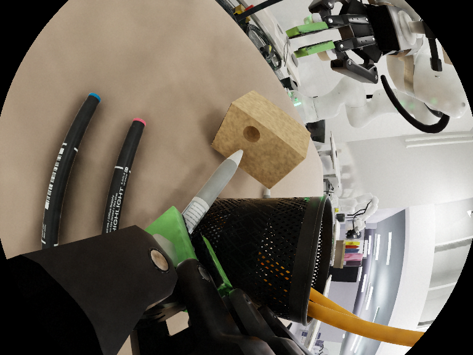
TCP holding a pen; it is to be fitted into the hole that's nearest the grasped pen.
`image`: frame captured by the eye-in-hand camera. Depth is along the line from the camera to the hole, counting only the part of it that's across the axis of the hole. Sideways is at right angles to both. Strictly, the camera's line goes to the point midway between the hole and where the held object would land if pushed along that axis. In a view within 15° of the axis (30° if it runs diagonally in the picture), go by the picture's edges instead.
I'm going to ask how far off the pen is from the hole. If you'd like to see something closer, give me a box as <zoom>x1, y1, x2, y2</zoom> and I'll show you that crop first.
<zoom>200, 100, 300, 200</zoom>
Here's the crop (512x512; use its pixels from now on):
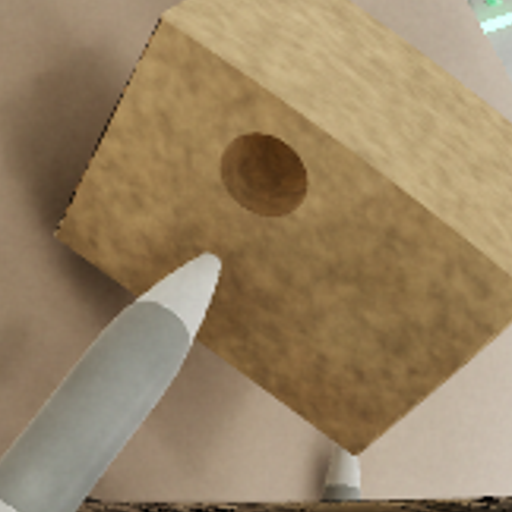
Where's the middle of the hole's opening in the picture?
(263, 175)
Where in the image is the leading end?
(211, 261)
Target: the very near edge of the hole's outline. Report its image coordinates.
(288, 145)
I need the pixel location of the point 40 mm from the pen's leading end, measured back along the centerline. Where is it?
(56, 459)
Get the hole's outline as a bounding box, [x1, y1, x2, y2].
[220, 132, 307, 217]
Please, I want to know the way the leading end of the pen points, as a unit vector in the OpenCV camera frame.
[0.46, -0.67, 0.59]
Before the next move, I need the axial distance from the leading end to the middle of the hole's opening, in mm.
14 mm
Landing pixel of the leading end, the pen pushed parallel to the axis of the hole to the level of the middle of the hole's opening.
(249, 215)
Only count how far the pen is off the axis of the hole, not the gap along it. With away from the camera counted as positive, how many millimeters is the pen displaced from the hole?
7 mm
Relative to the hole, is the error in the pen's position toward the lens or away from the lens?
Away from the lens
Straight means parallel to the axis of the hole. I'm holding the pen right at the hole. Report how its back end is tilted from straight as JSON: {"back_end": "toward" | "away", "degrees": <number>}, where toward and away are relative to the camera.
{"back_end": "away", "degrees": 4.6}
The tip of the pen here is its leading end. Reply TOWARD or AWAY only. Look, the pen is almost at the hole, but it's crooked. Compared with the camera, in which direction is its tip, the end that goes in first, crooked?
TOWARD
